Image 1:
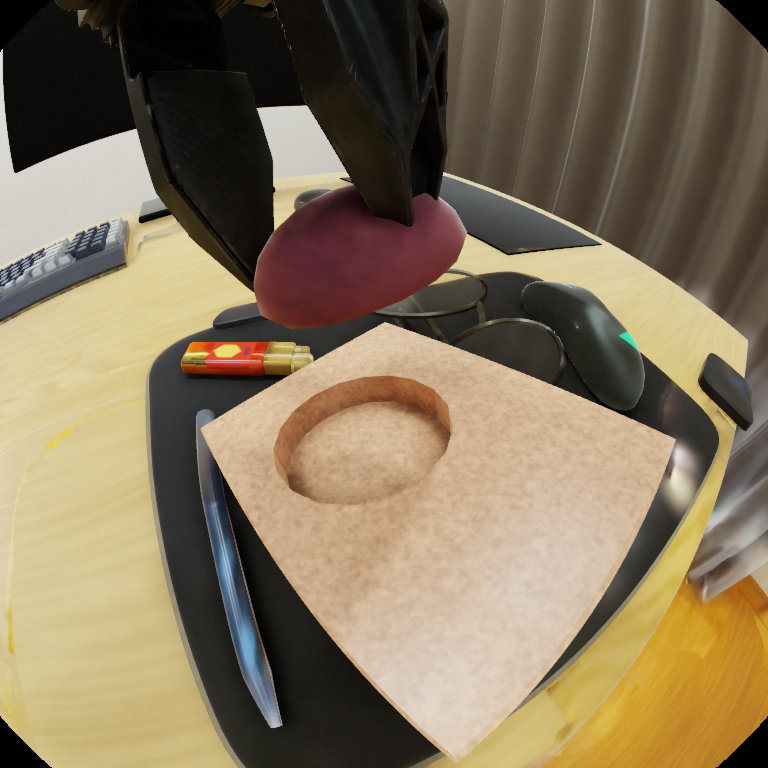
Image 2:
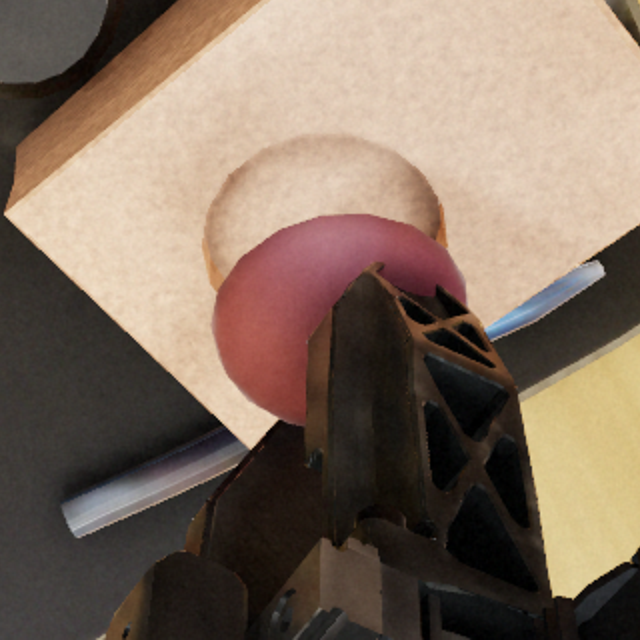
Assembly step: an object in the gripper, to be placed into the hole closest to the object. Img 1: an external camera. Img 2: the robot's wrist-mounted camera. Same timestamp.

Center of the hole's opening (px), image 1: (359, 429)
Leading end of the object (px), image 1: (362, 270)
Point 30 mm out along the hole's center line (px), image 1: (326, 317)
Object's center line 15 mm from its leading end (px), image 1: (332, 196)
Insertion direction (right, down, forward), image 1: [0.18, 0.80, 0.57]
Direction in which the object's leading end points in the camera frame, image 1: [0.32, 0.73, 0.60]
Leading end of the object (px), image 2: (337, 309)
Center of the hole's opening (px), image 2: (324, 245)
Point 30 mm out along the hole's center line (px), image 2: (333, 332)
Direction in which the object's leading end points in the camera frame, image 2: [-0.05, -0.61, 0.79]
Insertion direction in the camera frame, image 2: [0.03, -0.49, 0.87]
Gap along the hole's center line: 37.8 mm
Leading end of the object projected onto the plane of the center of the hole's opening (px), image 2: (325, 201)
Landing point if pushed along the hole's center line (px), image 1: (396, 423)
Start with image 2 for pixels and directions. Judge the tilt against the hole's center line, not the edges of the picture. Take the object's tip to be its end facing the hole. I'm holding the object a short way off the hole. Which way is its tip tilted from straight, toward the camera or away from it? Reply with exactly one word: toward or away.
toward
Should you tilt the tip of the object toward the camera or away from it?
away
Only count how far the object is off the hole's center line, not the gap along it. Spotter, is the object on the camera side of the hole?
Yes
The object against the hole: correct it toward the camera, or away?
away
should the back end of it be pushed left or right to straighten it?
left
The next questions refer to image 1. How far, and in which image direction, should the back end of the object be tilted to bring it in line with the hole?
9.1° to the right
